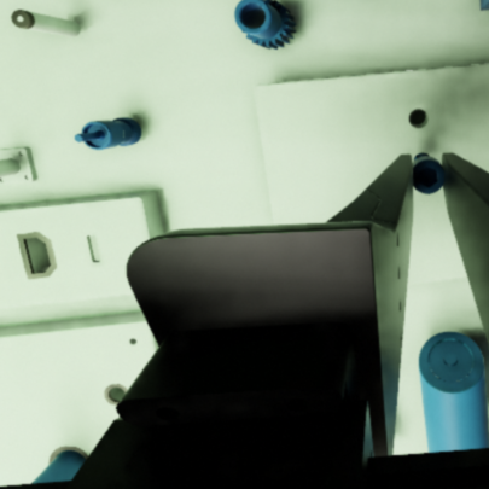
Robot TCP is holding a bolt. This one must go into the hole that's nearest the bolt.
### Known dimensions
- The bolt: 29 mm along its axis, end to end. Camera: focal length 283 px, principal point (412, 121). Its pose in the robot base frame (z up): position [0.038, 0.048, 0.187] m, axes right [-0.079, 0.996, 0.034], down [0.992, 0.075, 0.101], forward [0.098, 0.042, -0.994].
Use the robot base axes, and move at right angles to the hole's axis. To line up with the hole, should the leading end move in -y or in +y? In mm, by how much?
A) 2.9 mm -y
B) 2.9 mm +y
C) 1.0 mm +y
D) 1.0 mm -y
A
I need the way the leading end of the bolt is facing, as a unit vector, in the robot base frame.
[0.03, 0.00, -1.00]
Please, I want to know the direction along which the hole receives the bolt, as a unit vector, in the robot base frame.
[0.00, 0.00, -1.00]
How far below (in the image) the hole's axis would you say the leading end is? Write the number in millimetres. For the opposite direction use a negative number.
19.2
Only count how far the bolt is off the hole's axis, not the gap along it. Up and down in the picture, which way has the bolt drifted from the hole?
Down
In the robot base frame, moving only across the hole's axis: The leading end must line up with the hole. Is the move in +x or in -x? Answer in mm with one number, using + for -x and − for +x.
19.0
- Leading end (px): (422, 161)
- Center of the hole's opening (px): (418, 118)
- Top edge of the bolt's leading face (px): (422, 152)
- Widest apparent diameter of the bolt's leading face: 18 px
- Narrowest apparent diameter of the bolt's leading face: 17 px
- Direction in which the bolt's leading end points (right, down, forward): [-0.03, -0.07, 1.00]
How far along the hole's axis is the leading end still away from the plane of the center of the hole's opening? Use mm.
Hard to tell from nearly end-on: roughly 0 to 13 mm. A side view would help.
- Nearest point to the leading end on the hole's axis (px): (419, 119)
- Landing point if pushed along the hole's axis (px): (421, 158)
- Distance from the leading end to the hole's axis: 19.2 mm
